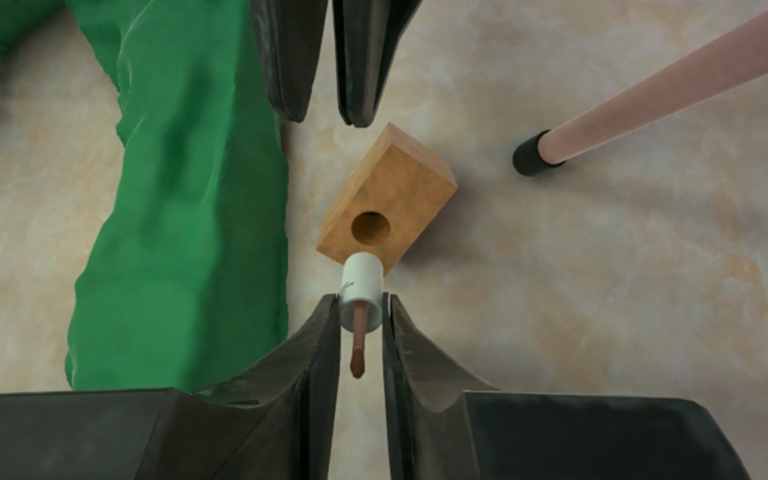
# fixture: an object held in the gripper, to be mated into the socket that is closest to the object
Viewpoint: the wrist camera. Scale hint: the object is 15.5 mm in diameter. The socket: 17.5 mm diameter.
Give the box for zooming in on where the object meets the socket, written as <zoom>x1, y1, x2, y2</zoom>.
<zoom>230, 160, 480, 410</zoom>
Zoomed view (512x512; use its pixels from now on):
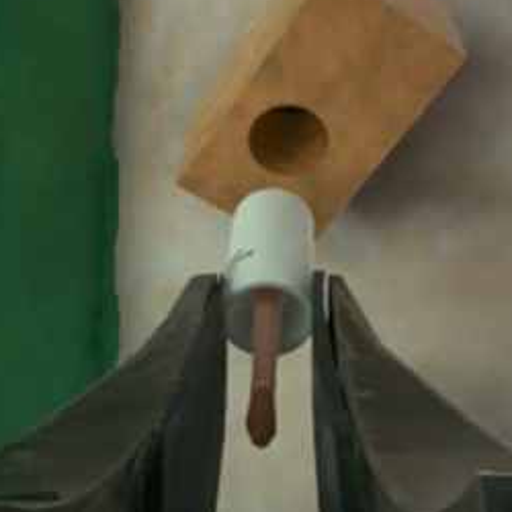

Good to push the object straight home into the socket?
Not yet. Swing the object's rear end 3 degrees to the far side, pivoting on its leading end. Move the object 2.4 mm right and 4.5 mm to the near side. Then guide it straight in.

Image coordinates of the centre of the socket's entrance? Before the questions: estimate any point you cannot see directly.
(288, 141)

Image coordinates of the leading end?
(273, 221)

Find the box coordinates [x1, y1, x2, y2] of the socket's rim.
[248, 105, 328, 175]

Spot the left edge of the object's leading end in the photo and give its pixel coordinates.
(233, 220)

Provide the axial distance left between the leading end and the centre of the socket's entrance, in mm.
24.8

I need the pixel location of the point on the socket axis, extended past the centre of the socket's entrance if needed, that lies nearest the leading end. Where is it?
(286, 202)

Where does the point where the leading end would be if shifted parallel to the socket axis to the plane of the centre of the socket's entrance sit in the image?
(276, 158)
